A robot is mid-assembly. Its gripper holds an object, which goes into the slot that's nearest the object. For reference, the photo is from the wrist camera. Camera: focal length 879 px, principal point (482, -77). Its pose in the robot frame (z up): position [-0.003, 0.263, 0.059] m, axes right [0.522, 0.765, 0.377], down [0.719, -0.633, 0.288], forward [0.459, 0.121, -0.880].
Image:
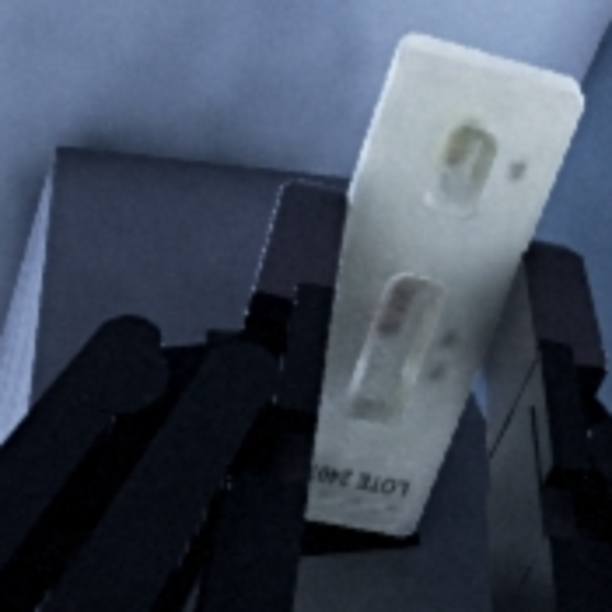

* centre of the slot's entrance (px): (327, 526)
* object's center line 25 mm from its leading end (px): (386, 358)
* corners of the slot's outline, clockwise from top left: (229, 506), (405, 496), (422, 545), (236, 562)
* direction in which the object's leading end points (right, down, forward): [-0.32, 0.92, 0.22]
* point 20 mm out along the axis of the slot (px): (373, 403)
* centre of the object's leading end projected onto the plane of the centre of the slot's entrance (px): (324, 525)
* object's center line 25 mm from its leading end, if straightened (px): (389, 352)

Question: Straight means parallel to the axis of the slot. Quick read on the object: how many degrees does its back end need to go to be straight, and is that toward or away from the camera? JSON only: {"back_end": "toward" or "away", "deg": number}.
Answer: {"back_end": "away", "deg": 3}

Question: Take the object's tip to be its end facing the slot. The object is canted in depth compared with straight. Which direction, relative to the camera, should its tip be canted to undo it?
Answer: Toward the camera

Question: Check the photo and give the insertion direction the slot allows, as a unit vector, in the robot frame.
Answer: [0.57, -0.82, 0.00]

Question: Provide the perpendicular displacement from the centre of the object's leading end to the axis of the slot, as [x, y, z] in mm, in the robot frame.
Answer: [0.3, 0.2, 0.2]

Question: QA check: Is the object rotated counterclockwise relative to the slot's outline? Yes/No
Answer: No

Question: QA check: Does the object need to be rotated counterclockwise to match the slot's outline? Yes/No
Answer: Yes
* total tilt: 3°
